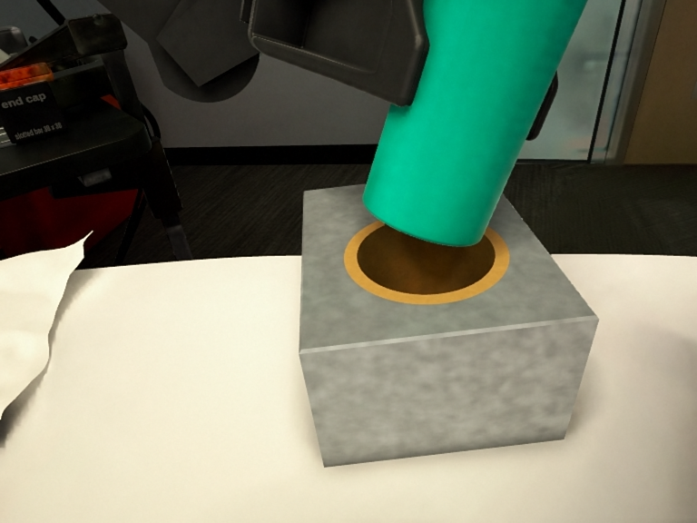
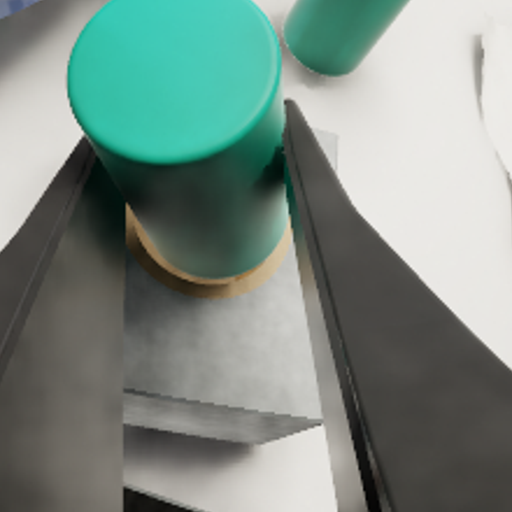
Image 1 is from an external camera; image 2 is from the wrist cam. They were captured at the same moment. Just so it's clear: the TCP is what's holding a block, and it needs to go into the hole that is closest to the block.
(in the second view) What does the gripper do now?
Swing the block's rear end 22 degrees right and 5 degrees toward the top of the picture, pivoting on its bottom. Move the block 2.8 mm toward the top of the picture. Then guide it straight in.
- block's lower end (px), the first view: (420, 218)
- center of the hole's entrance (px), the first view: (424, 251)
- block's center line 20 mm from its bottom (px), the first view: (451, 135)
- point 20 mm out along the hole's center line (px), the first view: (424, 175)
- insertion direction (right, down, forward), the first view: [0.09, 0.82, 0.57]
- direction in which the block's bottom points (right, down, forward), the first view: [-0.27, 0.86, 0.43]
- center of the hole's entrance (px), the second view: (207, 212)
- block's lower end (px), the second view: (217, 210)
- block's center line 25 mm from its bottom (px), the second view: (201, 163)
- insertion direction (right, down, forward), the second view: [-0.31, 0.48, 0.82]
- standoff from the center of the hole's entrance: 7.7 mm
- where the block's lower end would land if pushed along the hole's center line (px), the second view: (207, 224)
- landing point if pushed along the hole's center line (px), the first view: (420, 245)
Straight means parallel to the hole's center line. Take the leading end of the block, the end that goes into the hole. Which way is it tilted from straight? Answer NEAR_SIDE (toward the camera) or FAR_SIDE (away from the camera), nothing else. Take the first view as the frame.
NEAR_SIDE
